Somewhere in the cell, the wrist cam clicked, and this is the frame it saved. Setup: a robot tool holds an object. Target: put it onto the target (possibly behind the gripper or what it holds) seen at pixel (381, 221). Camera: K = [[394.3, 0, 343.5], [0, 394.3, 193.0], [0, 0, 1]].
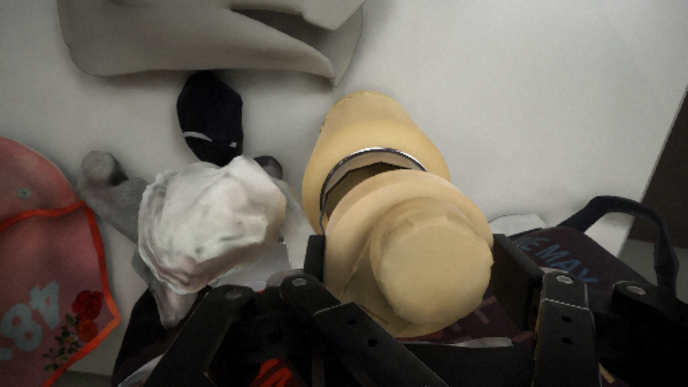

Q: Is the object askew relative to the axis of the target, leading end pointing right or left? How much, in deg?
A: Left, 4.4°

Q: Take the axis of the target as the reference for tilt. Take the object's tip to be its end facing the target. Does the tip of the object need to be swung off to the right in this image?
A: Yes.

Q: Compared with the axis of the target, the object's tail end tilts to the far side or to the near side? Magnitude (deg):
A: Near side, 1.1°
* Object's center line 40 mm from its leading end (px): x=421, y=291
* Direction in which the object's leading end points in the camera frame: [-0.05, -0.29, 0.95]
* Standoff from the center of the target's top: 26.2 mm
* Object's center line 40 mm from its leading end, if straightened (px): x=413, y=295
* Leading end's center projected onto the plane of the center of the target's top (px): x=395, y=221
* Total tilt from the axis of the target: 4.5°
